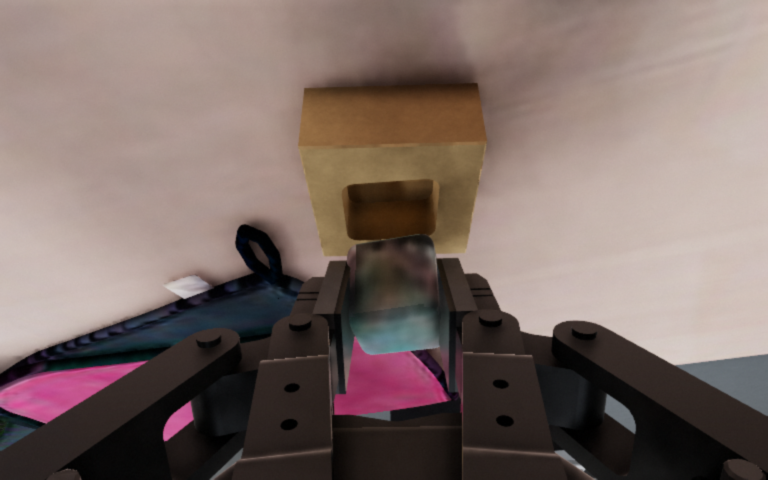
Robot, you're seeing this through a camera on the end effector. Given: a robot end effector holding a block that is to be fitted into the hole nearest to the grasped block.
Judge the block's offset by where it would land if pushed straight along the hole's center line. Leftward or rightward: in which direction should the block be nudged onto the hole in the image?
Leftward
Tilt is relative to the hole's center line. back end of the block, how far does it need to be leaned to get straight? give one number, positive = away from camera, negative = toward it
+3°
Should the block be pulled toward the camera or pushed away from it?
pulled
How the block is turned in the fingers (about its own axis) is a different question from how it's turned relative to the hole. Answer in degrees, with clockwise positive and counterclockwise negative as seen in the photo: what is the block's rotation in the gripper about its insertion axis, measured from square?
-9°
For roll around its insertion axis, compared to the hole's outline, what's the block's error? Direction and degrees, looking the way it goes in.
Counterclockwise 9°
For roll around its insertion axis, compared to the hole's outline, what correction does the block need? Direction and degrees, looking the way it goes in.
Clockwise 9°
